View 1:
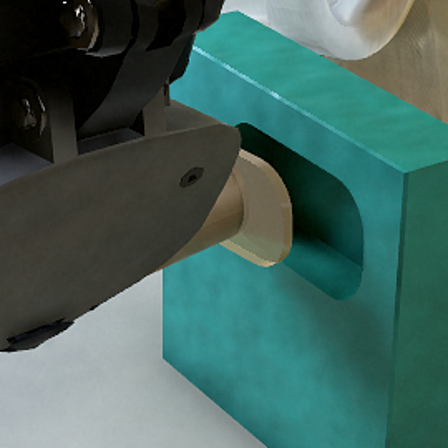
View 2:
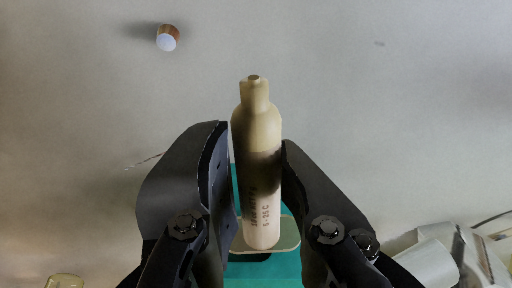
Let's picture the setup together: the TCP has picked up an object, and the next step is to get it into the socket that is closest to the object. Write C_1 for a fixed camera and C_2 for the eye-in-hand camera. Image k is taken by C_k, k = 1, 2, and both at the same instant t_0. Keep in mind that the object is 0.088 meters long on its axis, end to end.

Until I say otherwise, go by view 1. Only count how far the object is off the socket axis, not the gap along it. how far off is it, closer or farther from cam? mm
farther, 12 mm
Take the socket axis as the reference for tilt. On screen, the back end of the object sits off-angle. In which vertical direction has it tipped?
Down
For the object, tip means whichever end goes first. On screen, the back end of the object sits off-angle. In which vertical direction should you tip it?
Up
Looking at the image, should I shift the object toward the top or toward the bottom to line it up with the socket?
Shift it toward the bottom of the image.
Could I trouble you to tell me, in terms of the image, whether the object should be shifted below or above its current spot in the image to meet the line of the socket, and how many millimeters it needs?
Below, 7 mm
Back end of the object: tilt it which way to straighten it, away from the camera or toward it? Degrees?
Away from the camera, 4°
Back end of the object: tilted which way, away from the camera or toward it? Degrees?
Toward the camera, 4°
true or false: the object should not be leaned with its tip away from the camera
true
